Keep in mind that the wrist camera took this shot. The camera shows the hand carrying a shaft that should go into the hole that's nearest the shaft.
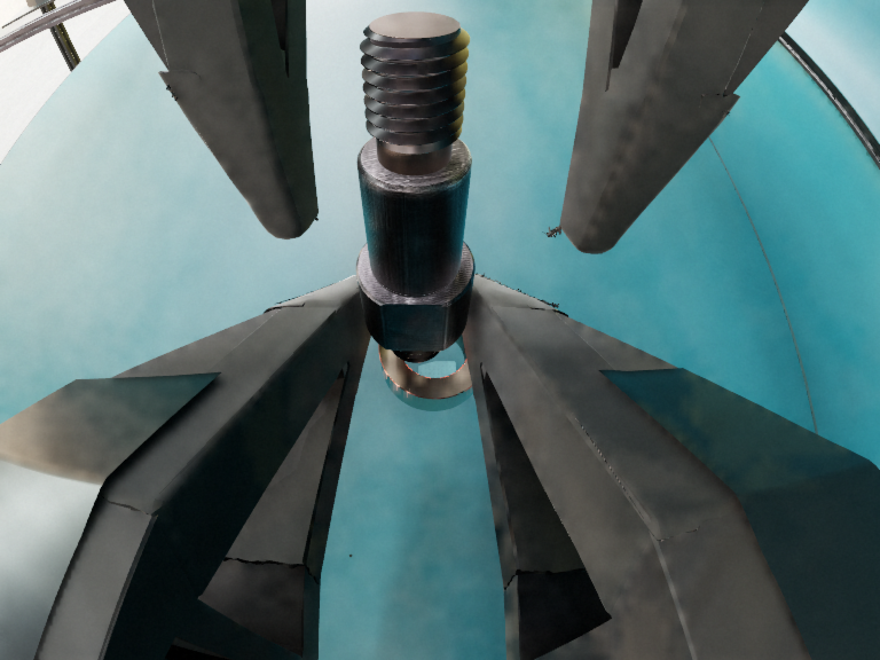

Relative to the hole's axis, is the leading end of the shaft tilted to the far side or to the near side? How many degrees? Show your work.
If it were straight, the shaft would be seen about 24° from end-on
It's seen about 30° from end-on
Its top leans 30 - 24 = 6° to the far side, so its leading end points to the near side
Answer: 6° to the near side
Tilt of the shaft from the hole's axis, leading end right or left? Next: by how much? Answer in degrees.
1° right
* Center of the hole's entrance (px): (434, 345)
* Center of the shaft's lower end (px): (415, 341)
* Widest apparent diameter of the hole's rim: 69 px
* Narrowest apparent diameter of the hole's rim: 63 px
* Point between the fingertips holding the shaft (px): (416, 296)
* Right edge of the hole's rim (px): (469, 346)
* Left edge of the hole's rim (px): (399, 343)
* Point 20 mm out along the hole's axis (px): (438, 300)
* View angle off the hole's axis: 24°
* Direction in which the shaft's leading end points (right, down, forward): [-0.04, 0.52, 0.85]
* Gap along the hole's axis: 2.0 mm
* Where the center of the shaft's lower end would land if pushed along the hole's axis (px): (415, 345)
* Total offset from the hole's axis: 4.2 mm
